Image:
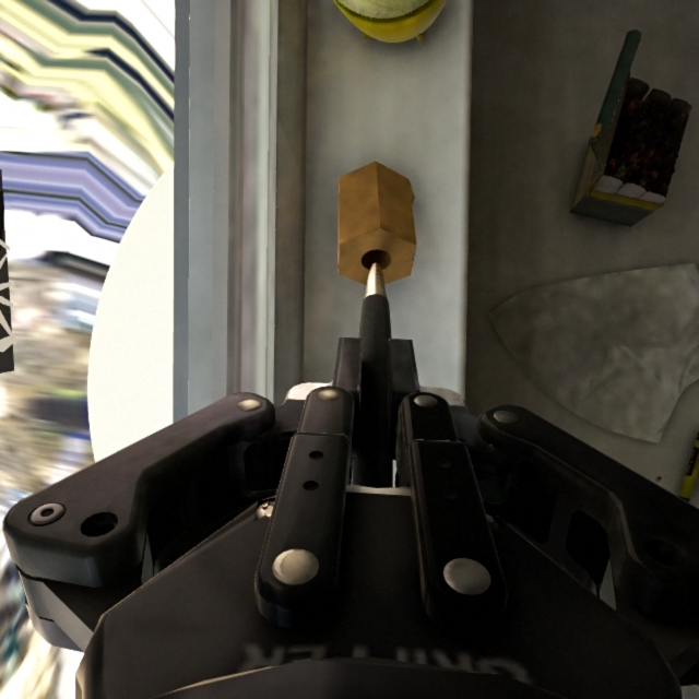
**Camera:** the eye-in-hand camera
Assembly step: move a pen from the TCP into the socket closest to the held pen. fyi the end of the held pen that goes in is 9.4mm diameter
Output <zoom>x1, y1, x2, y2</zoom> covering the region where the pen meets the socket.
<zoom>330, 220, 440, 330</zoom>
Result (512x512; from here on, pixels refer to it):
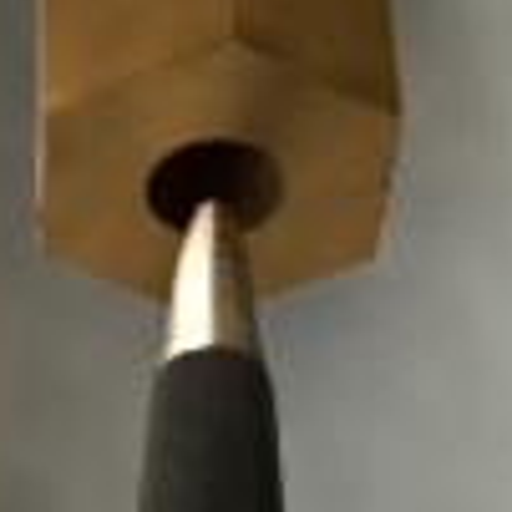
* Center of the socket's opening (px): (215, 189)
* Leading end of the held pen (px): (214, 215)
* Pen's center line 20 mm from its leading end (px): (211, 365)
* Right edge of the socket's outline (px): (286, 184)
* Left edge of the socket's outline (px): (145, 194)
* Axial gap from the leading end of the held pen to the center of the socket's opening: 4.7 mm
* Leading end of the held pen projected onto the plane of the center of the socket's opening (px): (212, 175)
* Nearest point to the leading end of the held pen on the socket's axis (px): (218, 229)
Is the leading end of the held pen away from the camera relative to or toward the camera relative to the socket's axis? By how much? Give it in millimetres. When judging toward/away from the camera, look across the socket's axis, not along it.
1.8 mm toward
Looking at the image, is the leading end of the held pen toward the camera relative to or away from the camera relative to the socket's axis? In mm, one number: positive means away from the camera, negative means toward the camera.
-1.8
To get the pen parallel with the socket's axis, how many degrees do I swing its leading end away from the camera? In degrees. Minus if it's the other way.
-10
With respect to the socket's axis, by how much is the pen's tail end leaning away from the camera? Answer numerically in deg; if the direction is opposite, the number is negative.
-10
